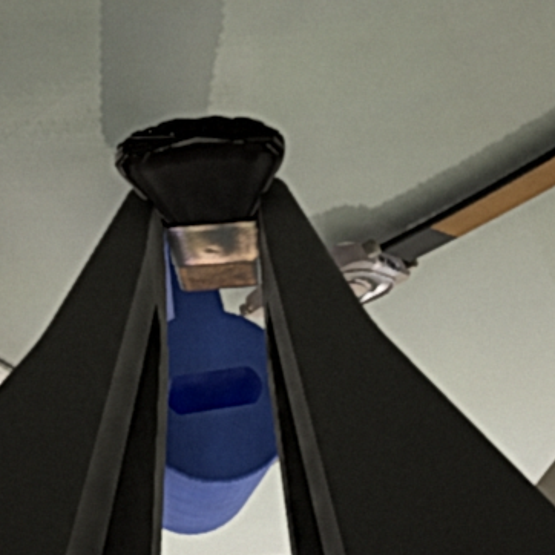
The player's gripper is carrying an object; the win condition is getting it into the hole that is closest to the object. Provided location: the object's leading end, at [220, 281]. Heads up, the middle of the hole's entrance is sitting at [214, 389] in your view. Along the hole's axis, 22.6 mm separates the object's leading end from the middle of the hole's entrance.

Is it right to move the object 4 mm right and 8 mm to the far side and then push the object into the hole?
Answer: No. That move goes the wrong way. Swing the object's tail end 9.7° right and 4.2° to the far side, pivoting on its leading end. Turn it 7.6° counterclockwise, as seen from its tail end. Shift the object 4 mm right and 8 mm to the near side. Then slide it straight in.
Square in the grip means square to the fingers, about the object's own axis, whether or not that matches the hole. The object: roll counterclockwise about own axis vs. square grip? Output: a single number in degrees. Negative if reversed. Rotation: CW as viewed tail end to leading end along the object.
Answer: 0.8
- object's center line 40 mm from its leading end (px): [196, 132]
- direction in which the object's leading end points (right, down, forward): [0.09, 0.57, 0.82]
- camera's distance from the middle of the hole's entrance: 14.1 cm
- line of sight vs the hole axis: 18.6°
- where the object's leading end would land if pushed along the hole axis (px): [205, 336]
